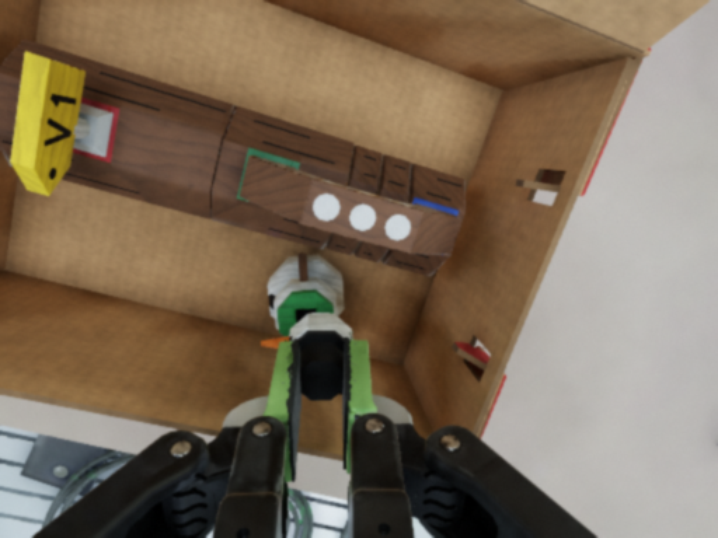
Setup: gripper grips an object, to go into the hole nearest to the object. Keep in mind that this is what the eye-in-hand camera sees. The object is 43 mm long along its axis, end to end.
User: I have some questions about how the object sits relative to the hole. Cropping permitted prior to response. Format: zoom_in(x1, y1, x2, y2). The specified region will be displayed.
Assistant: zoom_in(240, 270, 390, 420)
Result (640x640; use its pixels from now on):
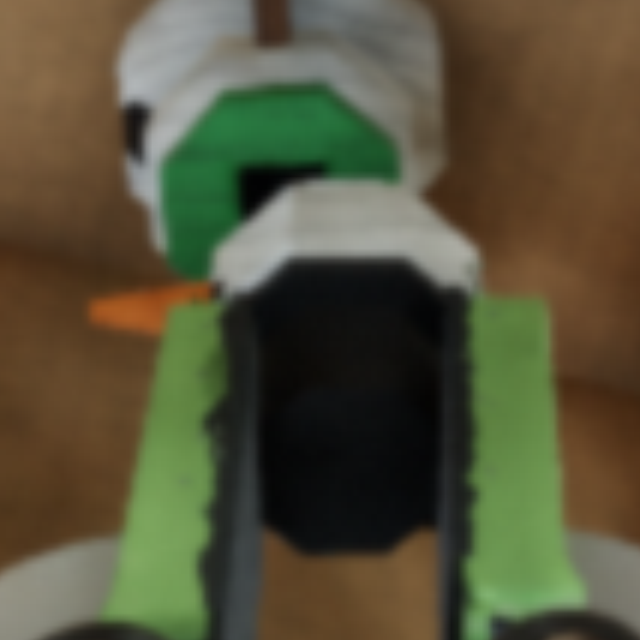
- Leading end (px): (344,201)
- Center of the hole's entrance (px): (283,210)
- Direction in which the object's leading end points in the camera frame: [-0.08, -0.42, 0.91]
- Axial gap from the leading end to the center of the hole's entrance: 6.5 mm
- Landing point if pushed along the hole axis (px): (342,178)
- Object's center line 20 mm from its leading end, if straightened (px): (349,281)
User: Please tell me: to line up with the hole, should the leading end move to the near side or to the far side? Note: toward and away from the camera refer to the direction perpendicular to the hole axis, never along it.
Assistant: Far side
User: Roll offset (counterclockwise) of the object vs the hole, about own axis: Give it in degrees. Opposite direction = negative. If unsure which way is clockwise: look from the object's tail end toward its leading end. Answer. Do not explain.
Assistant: -5
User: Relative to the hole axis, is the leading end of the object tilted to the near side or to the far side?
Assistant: Near side
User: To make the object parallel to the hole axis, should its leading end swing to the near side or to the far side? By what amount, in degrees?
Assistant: 9 degrees to the far side
